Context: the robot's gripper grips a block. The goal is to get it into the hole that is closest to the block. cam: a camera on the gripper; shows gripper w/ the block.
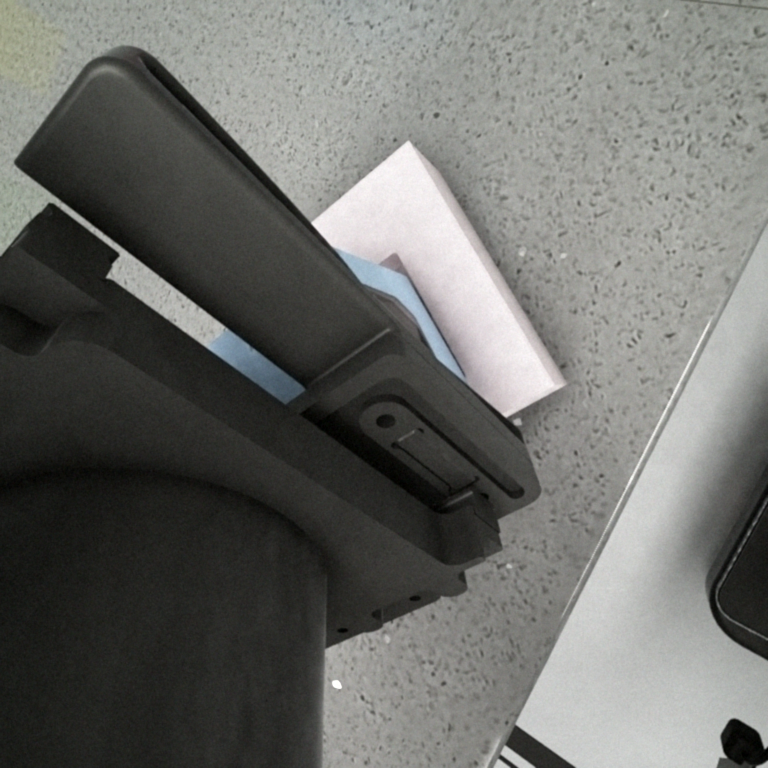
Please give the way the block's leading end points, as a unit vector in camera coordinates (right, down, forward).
[0.44, -0.02, 0.90]

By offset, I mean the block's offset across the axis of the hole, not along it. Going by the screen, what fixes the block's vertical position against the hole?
Bring it higher

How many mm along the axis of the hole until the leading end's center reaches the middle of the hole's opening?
3.1 mm

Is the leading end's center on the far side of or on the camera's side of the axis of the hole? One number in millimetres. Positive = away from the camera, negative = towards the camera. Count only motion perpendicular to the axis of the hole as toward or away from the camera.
-7.1

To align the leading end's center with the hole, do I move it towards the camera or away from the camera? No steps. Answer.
away

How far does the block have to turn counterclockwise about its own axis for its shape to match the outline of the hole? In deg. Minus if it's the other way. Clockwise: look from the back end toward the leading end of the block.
-1

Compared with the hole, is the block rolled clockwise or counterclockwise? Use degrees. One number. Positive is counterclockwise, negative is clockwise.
1

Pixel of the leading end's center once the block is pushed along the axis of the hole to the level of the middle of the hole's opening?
[388, 375]

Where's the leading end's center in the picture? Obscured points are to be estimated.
[384, 375]

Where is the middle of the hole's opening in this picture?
[373, 350]

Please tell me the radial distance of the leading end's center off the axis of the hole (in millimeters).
11.9
